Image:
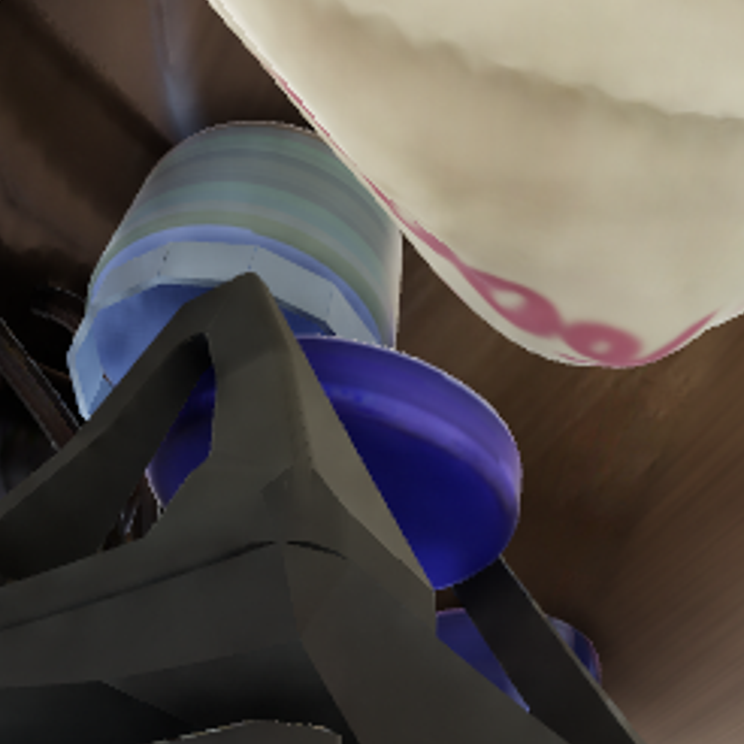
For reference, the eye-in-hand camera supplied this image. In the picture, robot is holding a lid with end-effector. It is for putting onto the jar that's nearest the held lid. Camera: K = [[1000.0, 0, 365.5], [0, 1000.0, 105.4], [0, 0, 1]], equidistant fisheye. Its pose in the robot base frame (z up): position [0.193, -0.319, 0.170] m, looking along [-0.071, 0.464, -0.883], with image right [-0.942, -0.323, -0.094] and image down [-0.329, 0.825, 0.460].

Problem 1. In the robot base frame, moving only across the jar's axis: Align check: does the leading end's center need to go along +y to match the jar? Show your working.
Move right ≈ -21.6 mm, along [-0.99, -0.12, 0.00]
Move farther from the camera ≈ 2.1 mm, along [-0.12, 0.99, 0.00]
y: -21.6 × -0.12 + 2.1 × 0.99 = 4.7 mm
=> yes

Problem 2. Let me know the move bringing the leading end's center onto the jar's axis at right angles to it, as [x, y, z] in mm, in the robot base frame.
[21.2, 4.7, 0.0]

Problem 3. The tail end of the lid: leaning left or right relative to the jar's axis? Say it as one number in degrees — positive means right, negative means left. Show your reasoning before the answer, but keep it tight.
Leading end at [340, 449]
10 mm back along its center line: [330, 499]
If it were straight, that would be at [333, 495]
The difference has a component of 1.7 px left
At about 6.43 px/mm, that's 1.7 / 6.43 = 0.3 mm
Its tail end leans asin(0.3 / 10) = 2° that way, so its leading end points right
=> -2

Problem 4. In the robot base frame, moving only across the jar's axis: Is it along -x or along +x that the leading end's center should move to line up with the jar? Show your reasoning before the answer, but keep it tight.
Move right ≈ -21.6 mm, along [-0.99, -0.12, 0.00]
Move farther from the camera ≈ 2.1 mm, along [-0.12, 0.99, 0.00]
x: -21.6 × -0.99 + 2.1 × -0.12 = 21.1 mm
=> +x

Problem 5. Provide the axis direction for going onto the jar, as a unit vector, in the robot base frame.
[0.00, 0.00, -1.00]

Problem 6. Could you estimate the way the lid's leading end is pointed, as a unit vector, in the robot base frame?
[-0.01, -0.12, -0.99]

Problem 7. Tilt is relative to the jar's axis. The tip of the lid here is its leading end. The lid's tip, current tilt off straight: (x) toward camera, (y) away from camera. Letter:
x

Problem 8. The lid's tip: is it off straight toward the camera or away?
Toward, by 7°.

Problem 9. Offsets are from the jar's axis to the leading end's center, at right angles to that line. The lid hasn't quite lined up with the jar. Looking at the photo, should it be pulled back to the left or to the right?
It should be pulled back to the left.

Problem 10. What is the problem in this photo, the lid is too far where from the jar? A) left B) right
B

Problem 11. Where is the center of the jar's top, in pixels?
[217, 400]

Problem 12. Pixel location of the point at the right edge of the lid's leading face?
[512, 486]

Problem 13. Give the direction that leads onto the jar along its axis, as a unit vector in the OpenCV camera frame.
[0.09, -0.46, 0.88]

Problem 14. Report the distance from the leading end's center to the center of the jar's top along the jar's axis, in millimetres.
6.7 mm

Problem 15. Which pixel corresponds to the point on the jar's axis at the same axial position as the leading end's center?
[209, 428]

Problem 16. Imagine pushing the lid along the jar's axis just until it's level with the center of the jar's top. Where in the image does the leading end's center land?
[345, 421]

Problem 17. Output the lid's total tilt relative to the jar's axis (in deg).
7°
